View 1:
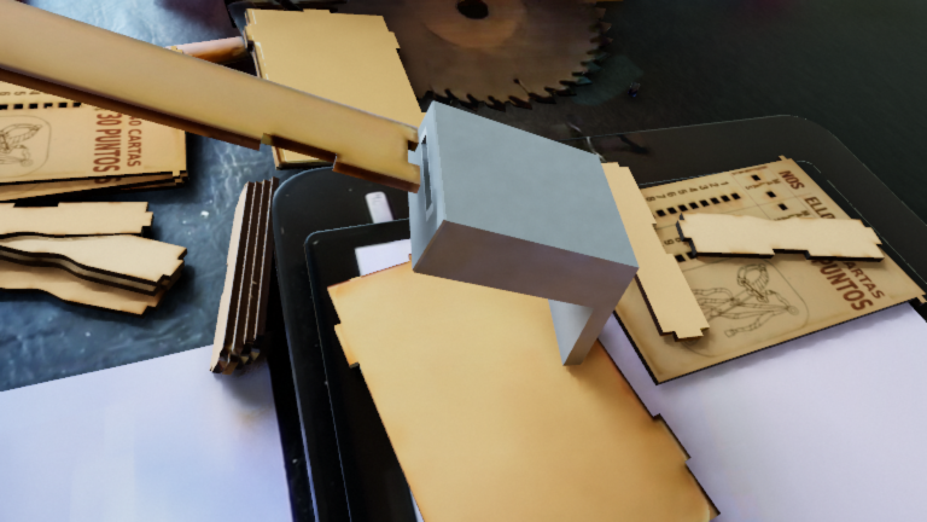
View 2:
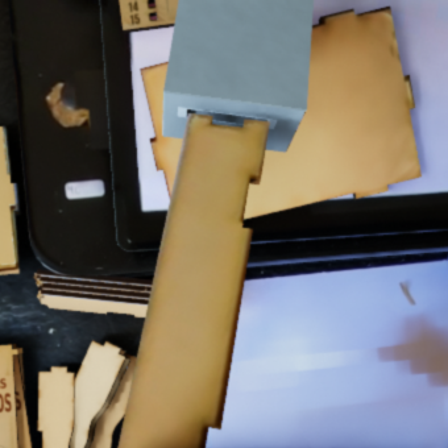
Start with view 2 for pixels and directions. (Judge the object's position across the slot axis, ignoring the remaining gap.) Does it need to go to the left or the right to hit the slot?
left
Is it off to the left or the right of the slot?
right
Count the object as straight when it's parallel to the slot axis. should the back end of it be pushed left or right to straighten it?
right
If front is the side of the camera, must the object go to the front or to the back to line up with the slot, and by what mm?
To the back, 3.4 mm.
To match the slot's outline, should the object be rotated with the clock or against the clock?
with
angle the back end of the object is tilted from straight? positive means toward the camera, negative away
-1.7°
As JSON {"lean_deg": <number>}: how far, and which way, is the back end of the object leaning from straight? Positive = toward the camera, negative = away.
{"lean_deg": -1.7}
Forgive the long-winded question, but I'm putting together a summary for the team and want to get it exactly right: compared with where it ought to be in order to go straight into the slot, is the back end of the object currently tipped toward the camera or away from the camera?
Away
